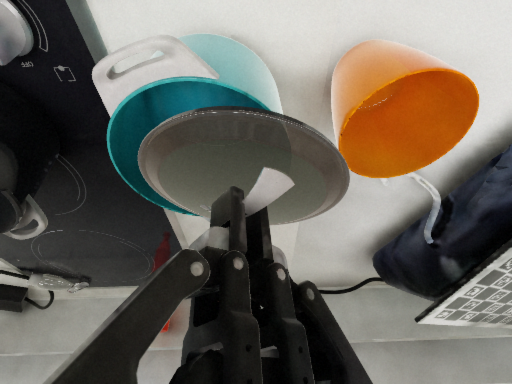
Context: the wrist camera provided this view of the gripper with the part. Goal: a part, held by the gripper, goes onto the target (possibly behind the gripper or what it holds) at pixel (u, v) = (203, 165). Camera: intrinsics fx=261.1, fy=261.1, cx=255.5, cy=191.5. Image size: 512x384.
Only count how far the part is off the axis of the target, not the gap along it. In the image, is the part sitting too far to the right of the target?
Yes
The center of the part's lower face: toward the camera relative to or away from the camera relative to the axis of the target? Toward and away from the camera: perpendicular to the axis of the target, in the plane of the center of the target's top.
Toward
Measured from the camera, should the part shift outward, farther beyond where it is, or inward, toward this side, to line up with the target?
Outward
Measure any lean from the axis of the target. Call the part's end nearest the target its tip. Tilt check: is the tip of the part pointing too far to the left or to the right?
right
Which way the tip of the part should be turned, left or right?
It should be turned to the left.
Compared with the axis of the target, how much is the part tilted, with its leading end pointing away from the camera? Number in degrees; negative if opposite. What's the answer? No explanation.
-13
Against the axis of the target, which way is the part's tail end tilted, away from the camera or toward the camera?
Away
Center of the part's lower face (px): (244, 180)
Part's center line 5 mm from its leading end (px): (243, 187)
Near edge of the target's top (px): (203, 78)
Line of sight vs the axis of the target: 44°
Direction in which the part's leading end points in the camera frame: [0.09, -0.87, 0.48]
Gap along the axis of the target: 20.7 mm
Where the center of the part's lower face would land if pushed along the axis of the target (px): (244, 156)
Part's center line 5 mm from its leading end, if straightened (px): (244, 186)
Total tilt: 14°
